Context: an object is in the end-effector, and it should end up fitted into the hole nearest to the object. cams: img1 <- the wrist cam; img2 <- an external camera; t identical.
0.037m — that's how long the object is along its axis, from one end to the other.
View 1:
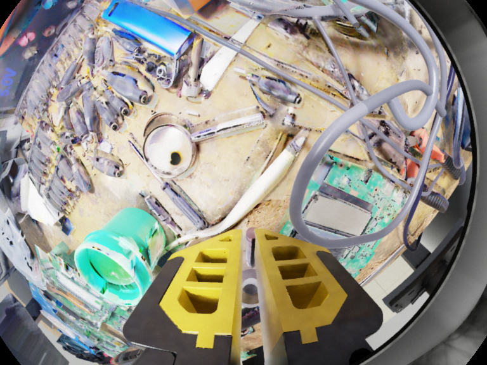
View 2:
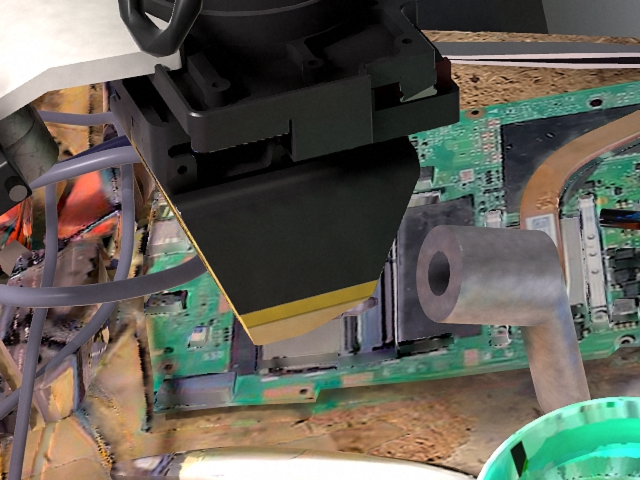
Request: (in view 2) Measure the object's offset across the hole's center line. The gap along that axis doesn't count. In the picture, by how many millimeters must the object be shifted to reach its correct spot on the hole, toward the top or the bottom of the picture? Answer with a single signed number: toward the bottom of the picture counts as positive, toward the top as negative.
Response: -8 mm
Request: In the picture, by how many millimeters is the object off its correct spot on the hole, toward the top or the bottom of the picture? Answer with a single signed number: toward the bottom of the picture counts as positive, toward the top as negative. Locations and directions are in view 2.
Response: +8 mm
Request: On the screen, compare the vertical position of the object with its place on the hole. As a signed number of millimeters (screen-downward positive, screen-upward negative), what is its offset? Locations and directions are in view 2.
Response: +8 mm
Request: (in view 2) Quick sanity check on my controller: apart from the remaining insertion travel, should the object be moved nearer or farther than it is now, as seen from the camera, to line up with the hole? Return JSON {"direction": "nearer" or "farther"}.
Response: {"direction": "nearer"}
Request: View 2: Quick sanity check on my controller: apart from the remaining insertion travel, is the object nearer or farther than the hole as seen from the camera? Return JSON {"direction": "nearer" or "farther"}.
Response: {"direction": "farther"}
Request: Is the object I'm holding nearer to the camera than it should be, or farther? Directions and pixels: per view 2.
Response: It's farther than it should be.
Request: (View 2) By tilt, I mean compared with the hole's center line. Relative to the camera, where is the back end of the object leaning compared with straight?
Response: Away from the camera
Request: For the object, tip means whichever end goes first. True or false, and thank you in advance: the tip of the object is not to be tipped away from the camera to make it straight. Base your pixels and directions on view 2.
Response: False
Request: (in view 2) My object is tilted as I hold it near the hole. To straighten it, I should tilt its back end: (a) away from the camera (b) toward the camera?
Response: b
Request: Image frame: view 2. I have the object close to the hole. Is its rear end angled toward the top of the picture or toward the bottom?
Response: Bottom
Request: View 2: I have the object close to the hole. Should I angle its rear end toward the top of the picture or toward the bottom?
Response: Top
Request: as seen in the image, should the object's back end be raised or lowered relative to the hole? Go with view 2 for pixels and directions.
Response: it should be raised.
